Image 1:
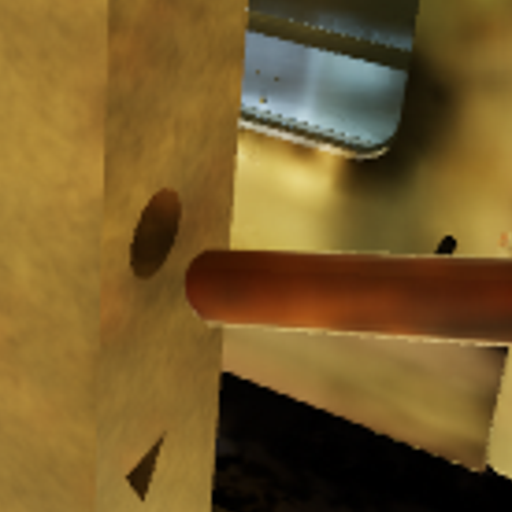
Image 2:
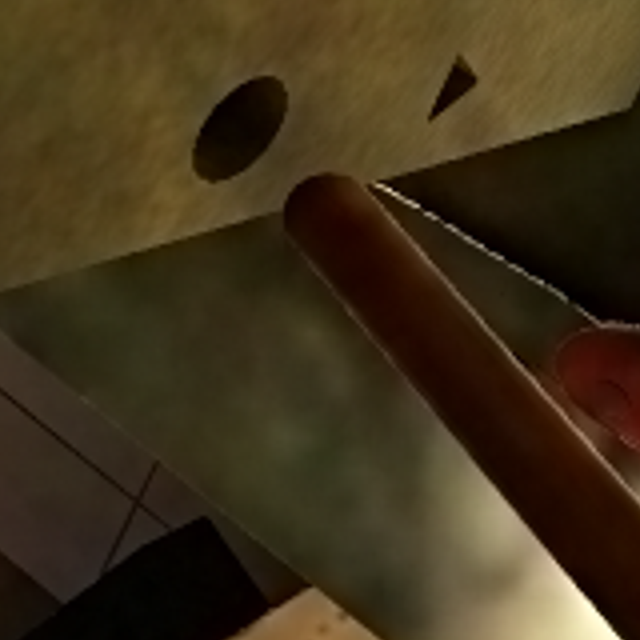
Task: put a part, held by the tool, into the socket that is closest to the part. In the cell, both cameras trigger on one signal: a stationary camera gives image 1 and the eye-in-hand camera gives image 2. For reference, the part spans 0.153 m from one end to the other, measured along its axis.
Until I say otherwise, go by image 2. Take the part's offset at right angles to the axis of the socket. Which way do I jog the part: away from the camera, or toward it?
toward

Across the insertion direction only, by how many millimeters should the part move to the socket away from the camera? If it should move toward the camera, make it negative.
-4.0 mm

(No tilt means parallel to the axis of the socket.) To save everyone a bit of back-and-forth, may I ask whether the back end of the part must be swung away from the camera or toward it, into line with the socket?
Away

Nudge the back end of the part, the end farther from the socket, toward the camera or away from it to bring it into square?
Away from it

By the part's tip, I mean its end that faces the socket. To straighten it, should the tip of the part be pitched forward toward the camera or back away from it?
The tip should be pitched forward toward the camera.

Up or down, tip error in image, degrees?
Up 10°

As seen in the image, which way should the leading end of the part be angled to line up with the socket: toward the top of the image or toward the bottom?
bottom

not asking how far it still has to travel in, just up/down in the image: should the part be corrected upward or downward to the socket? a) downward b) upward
b

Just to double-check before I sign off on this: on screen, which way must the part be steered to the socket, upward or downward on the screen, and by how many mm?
Upward, 1.1 mm

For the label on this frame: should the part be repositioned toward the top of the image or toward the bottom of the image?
Top
